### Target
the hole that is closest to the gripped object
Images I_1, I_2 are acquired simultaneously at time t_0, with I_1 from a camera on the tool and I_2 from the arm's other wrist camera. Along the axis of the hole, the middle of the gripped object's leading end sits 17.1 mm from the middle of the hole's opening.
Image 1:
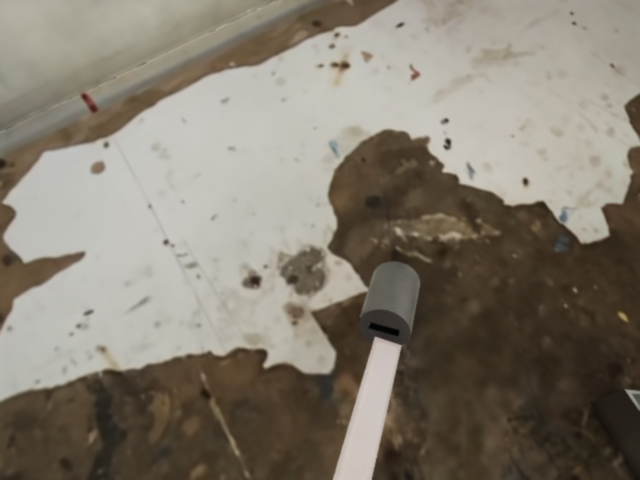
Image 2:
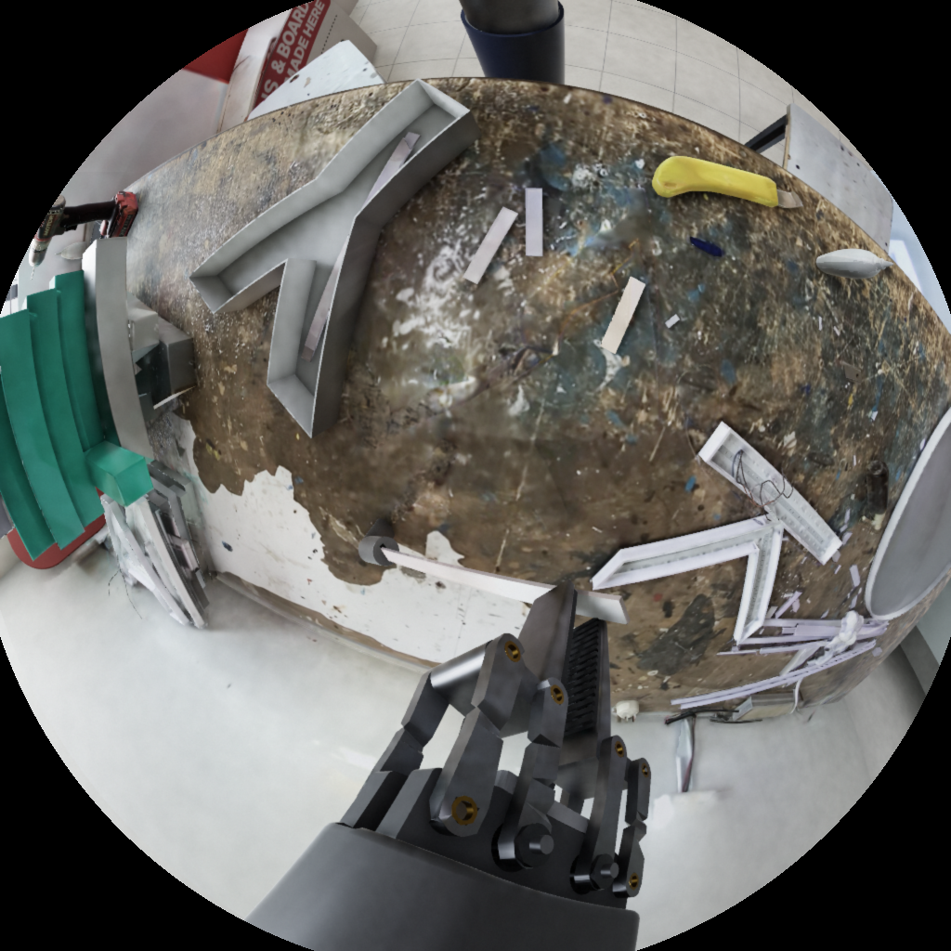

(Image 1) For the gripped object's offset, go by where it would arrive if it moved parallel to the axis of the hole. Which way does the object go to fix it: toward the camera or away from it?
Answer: Away from the camera, 7 mm.
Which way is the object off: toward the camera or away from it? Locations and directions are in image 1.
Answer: Toward the camera, 7 mm.
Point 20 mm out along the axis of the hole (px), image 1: x=378, y=353
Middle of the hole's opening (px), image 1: x=384, y=329
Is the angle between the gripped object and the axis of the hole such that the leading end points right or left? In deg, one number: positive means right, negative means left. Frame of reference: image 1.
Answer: 1
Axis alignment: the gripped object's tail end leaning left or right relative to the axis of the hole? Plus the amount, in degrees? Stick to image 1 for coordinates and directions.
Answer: Left, 1°
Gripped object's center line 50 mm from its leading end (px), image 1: x=370, y=409
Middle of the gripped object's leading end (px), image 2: x=385, y=553
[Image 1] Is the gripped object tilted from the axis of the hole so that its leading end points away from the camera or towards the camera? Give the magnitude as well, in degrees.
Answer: Away, 4°
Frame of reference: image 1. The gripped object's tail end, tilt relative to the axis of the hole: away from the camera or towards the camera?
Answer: Towards
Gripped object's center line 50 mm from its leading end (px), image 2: x=405, y=559
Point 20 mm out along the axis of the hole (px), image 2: x=393, y=552
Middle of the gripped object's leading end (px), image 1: x=387, y=342
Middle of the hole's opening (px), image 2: x=386, y=551
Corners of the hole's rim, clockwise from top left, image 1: x=370, y=322, x=399, y=330, x=398, y=336, x=368, y=328
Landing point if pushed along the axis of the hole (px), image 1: x=392, y=322
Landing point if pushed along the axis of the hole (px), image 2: x=379, y=553
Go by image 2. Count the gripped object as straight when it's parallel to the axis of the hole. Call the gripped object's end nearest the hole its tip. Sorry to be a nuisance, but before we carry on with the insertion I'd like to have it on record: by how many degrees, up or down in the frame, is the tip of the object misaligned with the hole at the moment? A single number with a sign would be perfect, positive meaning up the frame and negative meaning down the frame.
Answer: +3°
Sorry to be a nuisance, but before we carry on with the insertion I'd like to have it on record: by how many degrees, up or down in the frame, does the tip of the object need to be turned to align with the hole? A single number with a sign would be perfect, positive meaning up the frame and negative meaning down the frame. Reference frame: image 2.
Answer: -3°
